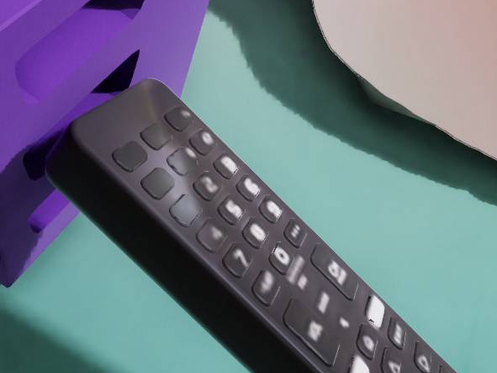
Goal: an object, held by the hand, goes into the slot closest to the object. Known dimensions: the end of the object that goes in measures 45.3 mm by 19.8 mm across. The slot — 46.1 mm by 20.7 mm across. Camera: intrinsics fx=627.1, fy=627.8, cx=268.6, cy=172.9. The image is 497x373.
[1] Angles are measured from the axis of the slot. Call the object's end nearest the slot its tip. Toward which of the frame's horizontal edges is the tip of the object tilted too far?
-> Toward the top edge
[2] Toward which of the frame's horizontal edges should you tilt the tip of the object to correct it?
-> Toward the bottom edge
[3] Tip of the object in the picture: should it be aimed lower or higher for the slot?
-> lower
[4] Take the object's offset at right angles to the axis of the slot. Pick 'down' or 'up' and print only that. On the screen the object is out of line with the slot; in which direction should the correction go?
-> down
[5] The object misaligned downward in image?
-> No
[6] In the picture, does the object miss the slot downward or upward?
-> It misses upward in the picture.
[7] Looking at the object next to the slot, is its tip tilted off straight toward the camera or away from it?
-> Its tip is tilted off toward the camera.
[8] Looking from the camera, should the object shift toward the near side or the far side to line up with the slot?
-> Far side
